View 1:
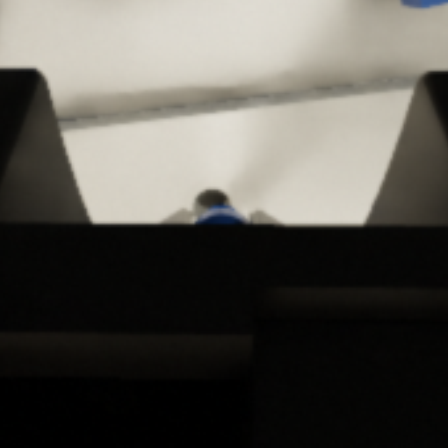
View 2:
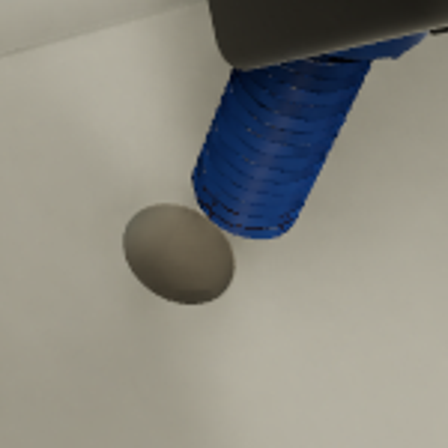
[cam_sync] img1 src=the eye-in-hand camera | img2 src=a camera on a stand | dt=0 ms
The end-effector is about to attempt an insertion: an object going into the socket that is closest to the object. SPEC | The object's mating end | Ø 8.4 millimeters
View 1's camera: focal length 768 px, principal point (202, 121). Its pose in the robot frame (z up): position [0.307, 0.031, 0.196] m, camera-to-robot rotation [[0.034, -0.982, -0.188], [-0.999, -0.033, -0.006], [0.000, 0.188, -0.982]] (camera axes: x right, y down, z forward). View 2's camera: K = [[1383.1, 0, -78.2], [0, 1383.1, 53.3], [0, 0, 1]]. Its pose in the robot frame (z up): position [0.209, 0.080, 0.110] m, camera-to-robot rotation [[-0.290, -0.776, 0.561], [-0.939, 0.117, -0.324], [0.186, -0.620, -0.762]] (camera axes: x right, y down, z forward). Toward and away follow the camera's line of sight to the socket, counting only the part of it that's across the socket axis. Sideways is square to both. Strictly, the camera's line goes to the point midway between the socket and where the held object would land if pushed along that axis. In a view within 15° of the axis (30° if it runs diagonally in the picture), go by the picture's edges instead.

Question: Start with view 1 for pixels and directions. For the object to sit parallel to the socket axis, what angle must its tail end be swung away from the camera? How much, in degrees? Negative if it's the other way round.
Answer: 8
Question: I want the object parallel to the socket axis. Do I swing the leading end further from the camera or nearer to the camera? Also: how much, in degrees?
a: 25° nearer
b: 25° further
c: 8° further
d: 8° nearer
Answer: d
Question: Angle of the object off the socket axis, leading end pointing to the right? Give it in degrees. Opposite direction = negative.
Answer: 1
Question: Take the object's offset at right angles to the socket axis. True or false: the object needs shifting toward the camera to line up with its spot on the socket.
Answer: True
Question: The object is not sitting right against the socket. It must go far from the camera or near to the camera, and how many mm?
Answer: Near to the camera, by 0.8 mm.
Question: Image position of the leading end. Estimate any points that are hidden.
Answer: (221, 221)
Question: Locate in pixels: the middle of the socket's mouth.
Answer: (212, 207)
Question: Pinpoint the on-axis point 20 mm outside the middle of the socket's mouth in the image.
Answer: (213, 236)
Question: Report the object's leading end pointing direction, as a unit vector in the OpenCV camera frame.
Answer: [0.03, -0.05, 1.00]
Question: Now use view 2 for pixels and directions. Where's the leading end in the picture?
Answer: (244, 196)
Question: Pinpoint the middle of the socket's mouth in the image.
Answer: (179, 251)
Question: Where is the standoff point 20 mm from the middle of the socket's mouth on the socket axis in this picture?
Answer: (275, 101)
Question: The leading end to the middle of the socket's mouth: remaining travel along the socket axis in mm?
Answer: 8.5 mm
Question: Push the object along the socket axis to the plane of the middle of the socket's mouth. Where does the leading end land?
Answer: (205, 254)
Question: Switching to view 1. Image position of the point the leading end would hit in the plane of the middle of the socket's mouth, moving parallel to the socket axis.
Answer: (220, 210)
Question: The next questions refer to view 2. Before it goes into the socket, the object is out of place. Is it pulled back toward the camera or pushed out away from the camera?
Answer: Pushed out
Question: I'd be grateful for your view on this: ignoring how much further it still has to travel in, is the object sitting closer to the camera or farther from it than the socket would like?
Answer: farther
